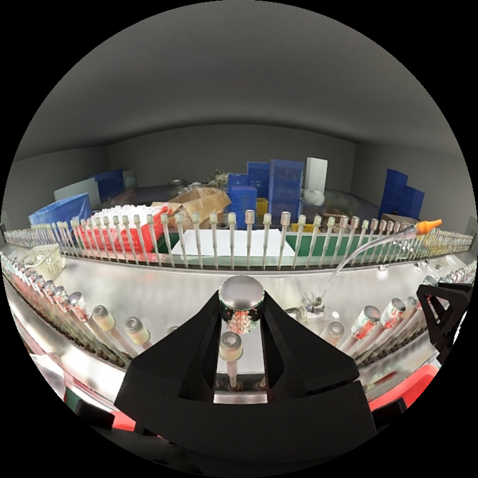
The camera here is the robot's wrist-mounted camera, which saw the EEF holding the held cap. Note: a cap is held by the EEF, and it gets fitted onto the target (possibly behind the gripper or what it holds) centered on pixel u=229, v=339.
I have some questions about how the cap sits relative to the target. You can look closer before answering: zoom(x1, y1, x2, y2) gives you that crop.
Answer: zoom(160, 240, 280, 360)
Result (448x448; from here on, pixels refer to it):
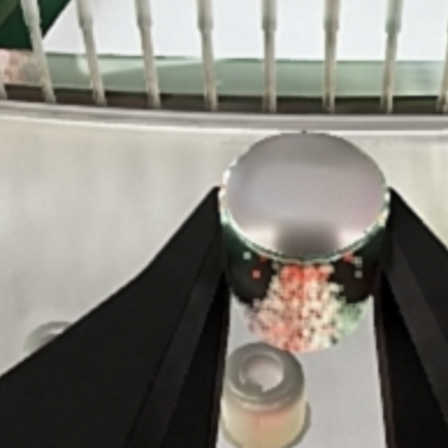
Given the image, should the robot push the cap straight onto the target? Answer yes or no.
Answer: No. Swing the cap's back end 7° to the far side, pivoting on its lower end. Shift the cap 8.5 mm left. Then guide it straight on.
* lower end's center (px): (301, 290)
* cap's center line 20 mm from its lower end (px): (303, 234)
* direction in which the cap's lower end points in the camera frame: [-0.01, 0.82, 0.57]
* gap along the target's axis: 34.9 mm
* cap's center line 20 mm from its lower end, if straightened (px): (304, 222)
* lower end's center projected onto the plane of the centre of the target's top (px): (298, 372)
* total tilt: 7°
